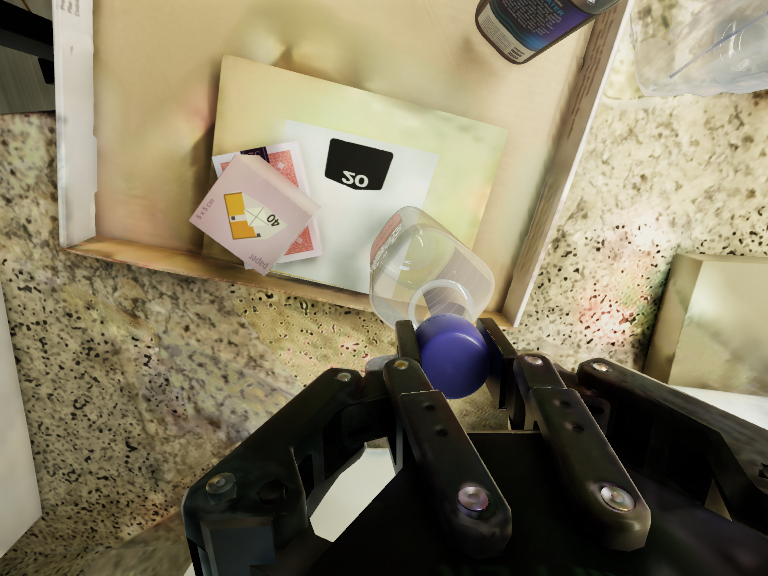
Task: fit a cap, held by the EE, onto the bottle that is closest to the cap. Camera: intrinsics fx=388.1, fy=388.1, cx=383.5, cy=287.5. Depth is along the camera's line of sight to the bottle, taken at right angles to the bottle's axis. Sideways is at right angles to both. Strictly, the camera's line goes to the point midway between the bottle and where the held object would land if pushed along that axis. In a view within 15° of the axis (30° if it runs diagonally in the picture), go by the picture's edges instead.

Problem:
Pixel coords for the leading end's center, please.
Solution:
[444, 344]
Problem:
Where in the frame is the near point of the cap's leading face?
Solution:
[431, 314]
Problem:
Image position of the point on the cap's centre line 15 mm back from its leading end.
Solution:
[450, 359]
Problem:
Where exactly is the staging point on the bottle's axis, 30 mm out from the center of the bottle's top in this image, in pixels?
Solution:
[462, 357]
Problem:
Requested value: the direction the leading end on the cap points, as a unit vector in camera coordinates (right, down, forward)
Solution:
[-0.01, -0.27, 0.96]
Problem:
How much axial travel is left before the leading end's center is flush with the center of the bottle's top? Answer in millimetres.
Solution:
11.2 mm
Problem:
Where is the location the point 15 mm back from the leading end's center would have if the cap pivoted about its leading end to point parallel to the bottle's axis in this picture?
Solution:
[451, 361]
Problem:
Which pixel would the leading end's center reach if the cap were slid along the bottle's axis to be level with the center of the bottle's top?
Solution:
[440, 333]
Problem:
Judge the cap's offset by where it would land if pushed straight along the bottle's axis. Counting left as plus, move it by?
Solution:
-4.5 mm
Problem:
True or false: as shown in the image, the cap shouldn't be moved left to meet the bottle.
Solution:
True
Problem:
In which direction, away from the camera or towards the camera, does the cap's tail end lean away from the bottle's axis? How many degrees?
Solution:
2° towards
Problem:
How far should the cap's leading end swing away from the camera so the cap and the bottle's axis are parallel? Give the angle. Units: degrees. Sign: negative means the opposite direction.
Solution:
-2
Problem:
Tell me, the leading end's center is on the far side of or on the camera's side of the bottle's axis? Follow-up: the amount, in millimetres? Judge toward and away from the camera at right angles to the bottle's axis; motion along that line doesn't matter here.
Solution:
1.9 mm to the far side
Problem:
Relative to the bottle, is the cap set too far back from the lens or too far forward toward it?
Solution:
Too far back from the lens, 1.9 mm.
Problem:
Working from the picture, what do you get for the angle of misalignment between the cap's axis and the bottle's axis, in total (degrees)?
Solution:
2
